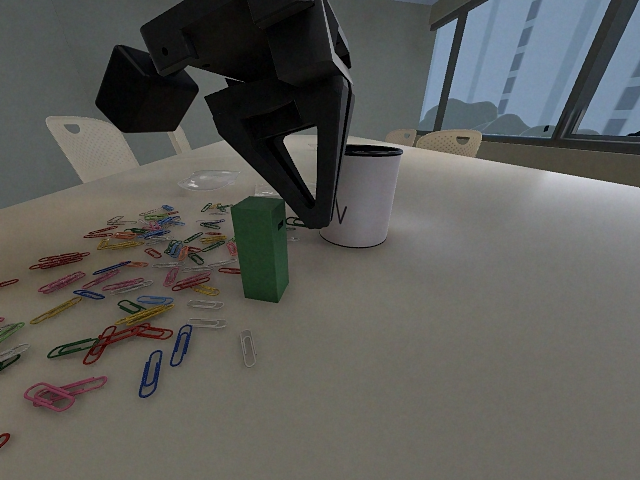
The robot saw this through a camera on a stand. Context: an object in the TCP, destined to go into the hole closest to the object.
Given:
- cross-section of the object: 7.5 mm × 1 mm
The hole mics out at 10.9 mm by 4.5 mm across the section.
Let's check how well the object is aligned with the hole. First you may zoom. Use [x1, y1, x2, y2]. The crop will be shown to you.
[240, 180, 340, 280]
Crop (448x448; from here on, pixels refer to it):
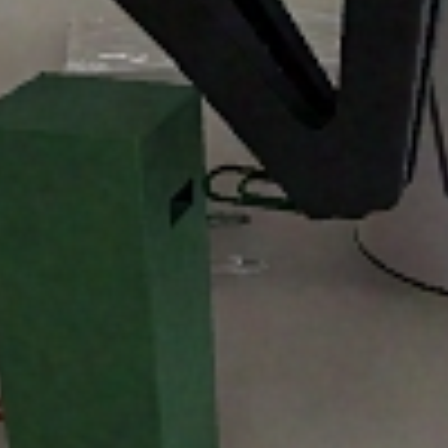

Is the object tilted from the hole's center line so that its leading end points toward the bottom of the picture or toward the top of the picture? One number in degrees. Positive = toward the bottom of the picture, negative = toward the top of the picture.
-2

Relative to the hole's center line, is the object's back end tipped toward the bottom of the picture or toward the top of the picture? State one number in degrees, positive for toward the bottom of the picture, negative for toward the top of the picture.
2

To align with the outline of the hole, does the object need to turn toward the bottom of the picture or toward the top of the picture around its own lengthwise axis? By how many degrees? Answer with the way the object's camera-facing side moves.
Can't tell exactly from this view: somewhere between 41 deg up and 3 deg down. A closer look or another angle would help.
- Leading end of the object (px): (203, 180)
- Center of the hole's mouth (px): (182, 201)
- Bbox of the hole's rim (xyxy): [168, 175, 194, 229]
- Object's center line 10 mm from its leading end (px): (265, 188)
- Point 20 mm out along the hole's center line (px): (309, 215)
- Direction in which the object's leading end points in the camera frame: [-0.97, -0.14, 0.20]
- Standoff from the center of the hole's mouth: 2.5 mm
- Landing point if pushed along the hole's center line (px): (188, 179)
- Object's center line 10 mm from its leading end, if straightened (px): (266, 186)
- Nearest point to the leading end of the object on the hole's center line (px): (197, 203)
